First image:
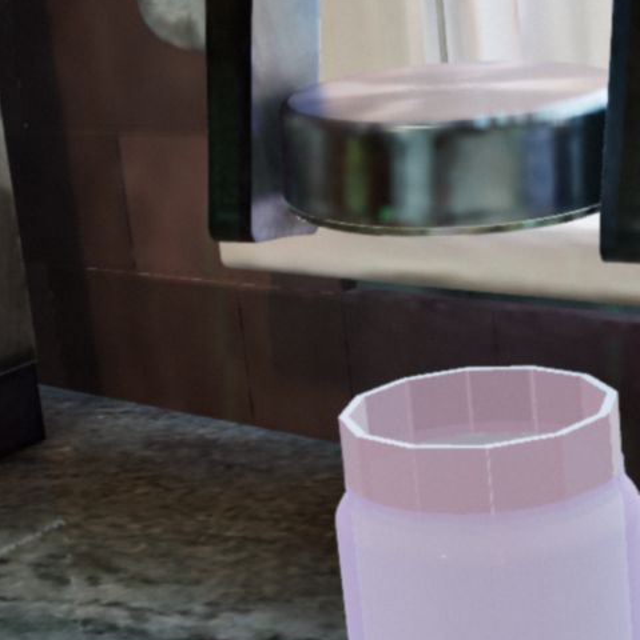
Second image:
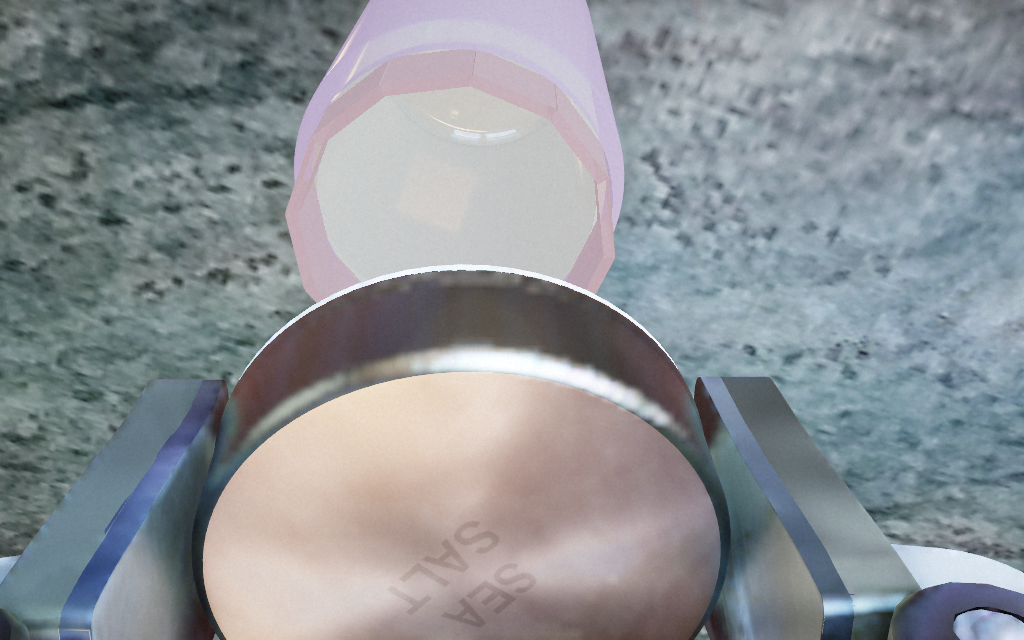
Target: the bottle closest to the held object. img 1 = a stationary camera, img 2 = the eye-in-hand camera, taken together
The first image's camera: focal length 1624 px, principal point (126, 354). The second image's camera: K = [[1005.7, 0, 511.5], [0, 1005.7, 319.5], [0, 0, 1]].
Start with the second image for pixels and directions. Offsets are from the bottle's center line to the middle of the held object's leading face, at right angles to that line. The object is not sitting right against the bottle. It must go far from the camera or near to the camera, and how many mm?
Near to the camera, by 9 mm.
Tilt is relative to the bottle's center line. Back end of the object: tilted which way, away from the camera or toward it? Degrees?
Away from the camera, 1.9°
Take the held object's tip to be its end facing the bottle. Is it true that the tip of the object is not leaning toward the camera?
No
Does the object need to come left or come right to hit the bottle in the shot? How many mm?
Left, 4 mm
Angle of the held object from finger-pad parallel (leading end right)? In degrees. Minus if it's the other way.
-0.8
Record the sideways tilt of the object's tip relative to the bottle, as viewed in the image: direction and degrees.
Left, 4.3°
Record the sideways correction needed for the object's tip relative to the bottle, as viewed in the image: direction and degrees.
Right, 4.3°
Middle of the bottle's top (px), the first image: (476, 404)
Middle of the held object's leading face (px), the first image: (455, 193)
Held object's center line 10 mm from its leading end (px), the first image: (452, 118)
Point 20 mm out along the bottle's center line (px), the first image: (464, 267)
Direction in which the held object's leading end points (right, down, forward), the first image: [0.10, 0.94, 0.32]
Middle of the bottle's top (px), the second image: (451, 235)
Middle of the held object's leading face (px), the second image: (462, 469)
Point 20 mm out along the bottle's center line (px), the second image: (438, 320)
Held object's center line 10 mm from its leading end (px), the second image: (465, 547)
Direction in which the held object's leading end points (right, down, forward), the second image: [-0.06, -0.53, 0.84]
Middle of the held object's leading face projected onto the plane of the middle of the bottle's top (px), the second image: (477, 303)
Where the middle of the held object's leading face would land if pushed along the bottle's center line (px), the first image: (475, 425)
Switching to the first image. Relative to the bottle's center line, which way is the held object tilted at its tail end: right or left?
Right
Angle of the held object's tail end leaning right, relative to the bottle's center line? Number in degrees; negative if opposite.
3.0
